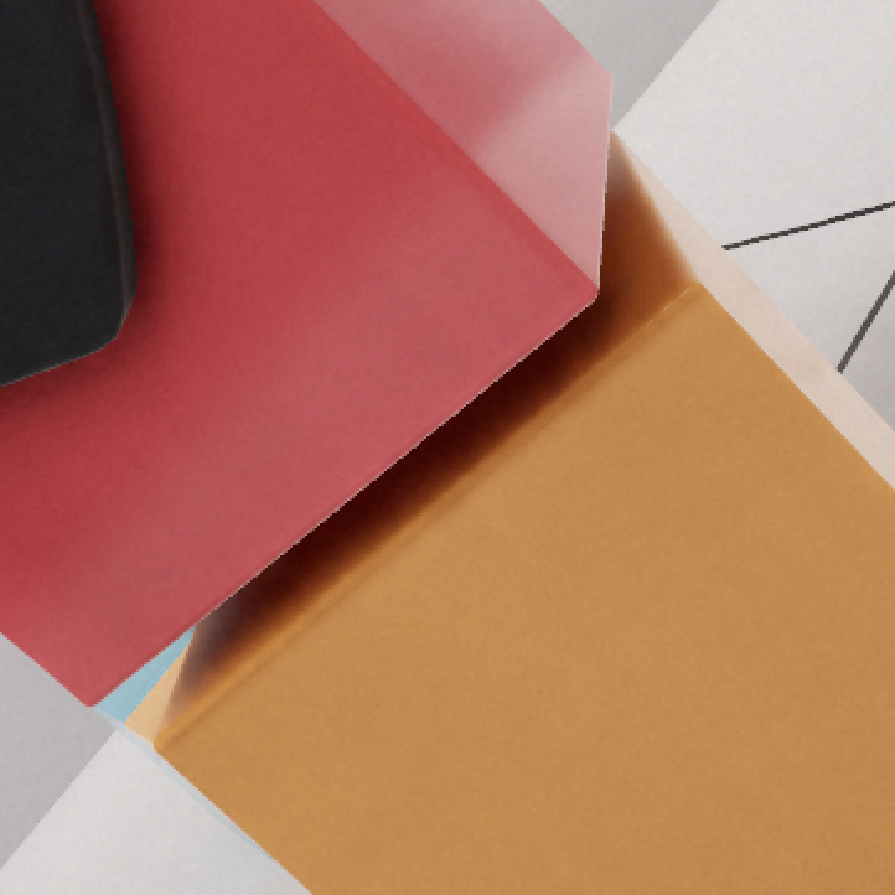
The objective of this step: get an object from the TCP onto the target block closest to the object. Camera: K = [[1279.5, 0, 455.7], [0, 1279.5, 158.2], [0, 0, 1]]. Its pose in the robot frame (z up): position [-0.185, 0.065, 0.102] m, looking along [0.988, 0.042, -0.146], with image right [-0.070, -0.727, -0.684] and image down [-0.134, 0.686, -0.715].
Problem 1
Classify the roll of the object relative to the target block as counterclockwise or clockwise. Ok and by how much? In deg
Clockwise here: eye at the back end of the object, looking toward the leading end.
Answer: Clockwise, 10°
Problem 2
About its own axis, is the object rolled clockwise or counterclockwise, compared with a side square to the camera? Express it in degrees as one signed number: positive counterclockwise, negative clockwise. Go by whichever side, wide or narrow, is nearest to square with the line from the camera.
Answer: -27
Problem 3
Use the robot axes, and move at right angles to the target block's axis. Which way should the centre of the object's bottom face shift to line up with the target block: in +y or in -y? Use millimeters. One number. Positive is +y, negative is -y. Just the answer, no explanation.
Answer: -0.1
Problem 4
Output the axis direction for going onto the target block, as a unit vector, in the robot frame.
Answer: [0.00, 0.00, -1.00]
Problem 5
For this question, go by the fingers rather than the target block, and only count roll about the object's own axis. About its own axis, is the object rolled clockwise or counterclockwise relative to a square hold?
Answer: Clockwise
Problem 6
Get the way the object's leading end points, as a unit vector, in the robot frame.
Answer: [-0.01, -0.02, -1.00]
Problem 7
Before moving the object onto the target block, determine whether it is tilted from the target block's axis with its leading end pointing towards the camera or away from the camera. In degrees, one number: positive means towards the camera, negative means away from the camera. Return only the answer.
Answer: 1
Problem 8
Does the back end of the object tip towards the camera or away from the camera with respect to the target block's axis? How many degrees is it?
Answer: Away, 1°
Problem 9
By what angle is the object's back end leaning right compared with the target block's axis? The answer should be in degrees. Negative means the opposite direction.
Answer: -1
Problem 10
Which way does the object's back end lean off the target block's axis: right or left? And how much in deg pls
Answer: Left, 1°
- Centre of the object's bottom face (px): (390, 352)
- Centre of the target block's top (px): (421, 381)
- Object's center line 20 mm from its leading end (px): (173, 142)
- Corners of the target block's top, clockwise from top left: (259, 441), (612, 125), (698, 277), (139, 757)
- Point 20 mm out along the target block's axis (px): (210, 169)
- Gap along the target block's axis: 2.9 mm
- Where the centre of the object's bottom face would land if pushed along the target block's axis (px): (420, 382)
